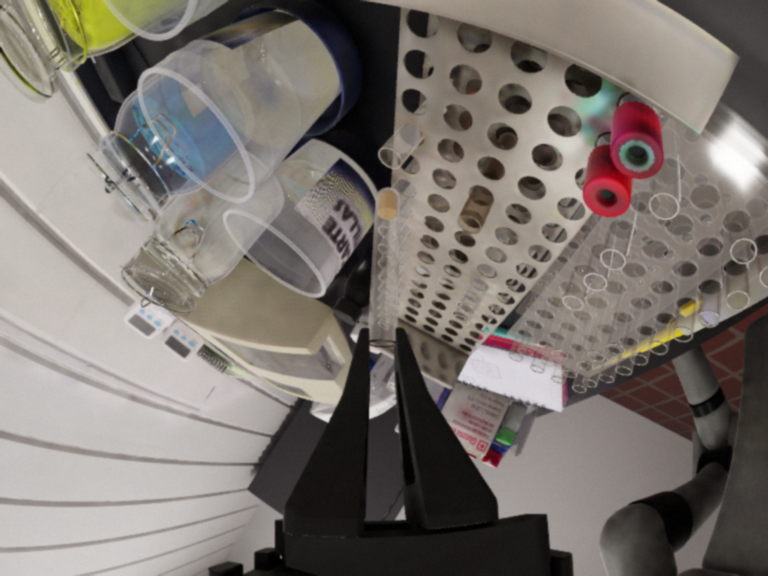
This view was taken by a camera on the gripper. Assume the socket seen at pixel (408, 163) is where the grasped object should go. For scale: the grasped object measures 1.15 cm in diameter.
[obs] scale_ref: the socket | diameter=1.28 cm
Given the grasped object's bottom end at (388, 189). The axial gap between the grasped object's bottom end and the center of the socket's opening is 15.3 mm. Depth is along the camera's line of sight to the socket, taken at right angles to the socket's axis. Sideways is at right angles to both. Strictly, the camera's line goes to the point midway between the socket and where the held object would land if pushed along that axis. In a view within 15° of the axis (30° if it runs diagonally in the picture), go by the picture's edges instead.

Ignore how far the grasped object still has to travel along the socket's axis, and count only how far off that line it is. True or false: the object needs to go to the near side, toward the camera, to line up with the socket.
True

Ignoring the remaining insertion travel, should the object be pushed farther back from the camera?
No.

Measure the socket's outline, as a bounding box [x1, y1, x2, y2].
[396, 153, 419, 174]

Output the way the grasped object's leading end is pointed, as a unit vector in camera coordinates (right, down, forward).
[0.04, -0.92, 0.38]

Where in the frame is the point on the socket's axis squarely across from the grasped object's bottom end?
(393, 182)

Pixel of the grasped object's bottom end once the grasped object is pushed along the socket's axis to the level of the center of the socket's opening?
(403, 171)

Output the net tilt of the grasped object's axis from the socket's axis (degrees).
28°
